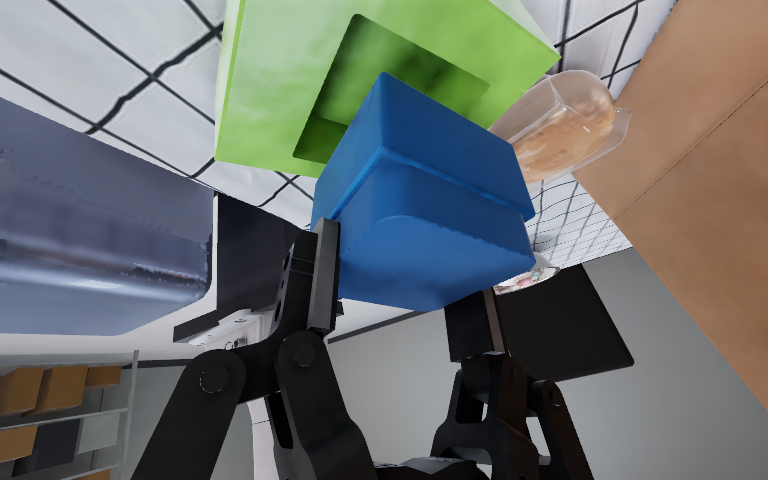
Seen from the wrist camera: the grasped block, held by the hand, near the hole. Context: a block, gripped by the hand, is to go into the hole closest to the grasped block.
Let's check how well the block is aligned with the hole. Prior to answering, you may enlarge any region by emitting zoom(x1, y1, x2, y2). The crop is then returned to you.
zoom(220, 0, 630, 410)
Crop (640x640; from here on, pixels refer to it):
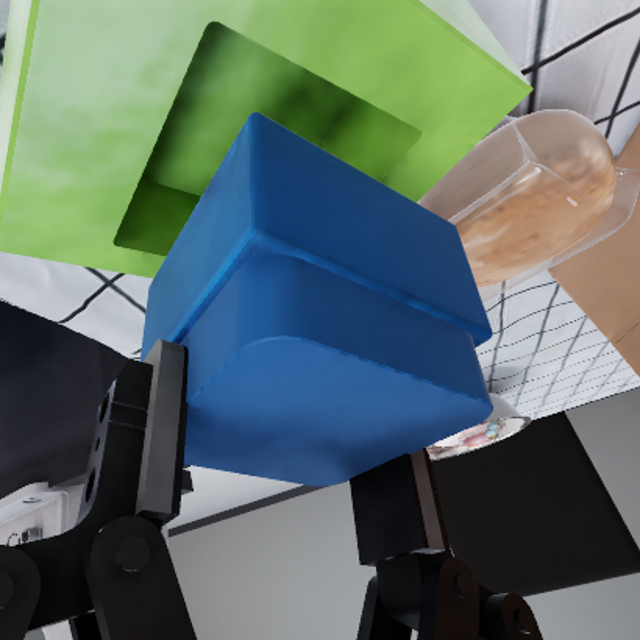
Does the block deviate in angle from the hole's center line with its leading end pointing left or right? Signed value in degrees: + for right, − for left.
10
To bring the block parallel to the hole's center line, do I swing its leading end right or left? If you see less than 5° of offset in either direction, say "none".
left
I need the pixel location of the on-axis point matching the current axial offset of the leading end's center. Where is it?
(276, 236)
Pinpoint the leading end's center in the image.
(292, 257)
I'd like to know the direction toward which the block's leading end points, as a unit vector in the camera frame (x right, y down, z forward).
[-0.02, -0.86, 0.51]
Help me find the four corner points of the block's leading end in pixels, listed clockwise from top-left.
(252, 105), (458, 224), (314, 343), (147, 286)
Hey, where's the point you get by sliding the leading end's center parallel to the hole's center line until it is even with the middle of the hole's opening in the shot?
(278, 214)
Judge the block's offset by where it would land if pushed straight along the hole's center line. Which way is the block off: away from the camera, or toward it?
away
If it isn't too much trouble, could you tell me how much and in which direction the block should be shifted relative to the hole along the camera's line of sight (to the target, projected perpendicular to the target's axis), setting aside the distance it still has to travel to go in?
10.9 mm toward the camera
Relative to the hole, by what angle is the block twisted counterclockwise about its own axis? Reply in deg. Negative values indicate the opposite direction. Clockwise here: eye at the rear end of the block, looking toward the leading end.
0
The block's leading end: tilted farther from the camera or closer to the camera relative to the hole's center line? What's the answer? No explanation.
farther
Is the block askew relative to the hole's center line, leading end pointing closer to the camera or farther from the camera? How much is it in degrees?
farther, 8°
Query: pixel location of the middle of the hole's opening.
(261, 191)
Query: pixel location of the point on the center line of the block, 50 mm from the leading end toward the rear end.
(306, 415)
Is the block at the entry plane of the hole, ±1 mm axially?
no
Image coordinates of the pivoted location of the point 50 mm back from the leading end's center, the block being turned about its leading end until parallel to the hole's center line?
(345, 418)
